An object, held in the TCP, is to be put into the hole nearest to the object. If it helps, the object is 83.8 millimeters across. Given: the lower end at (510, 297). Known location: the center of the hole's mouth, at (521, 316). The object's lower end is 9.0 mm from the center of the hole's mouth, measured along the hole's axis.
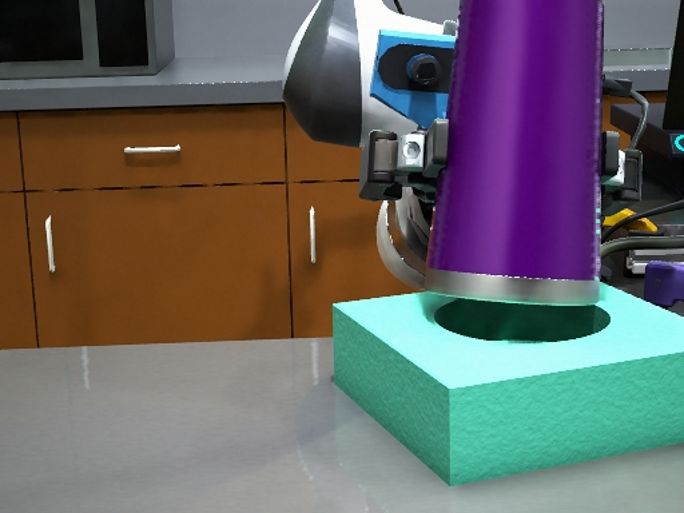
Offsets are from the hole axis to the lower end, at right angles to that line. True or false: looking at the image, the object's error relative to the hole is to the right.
False

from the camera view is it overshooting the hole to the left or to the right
to the left

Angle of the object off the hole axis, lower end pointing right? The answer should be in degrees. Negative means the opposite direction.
-3

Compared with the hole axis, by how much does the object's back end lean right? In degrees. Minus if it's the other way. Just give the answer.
+3

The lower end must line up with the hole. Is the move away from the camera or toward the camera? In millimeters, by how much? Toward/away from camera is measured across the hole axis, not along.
Can't tell exactly from this view: probably between 10.0 mm toward and 0.0 mm. A closer look or another angle would help.

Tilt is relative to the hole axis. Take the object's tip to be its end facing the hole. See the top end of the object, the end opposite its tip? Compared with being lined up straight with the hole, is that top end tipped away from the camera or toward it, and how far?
Away from the camera, 12 degrees.

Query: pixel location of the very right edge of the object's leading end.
(598, 303)

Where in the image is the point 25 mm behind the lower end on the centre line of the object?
(514, 245)

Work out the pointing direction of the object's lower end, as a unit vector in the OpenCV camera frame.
[-0.06, 1.00, 0.05]

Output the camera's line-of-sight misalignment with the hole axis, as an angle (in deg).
73

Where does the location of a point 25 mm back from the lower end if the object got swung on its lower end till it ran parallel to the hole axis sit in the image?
(510, 246)

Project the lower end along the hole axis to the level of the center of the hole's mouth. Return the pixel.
(510, 315)
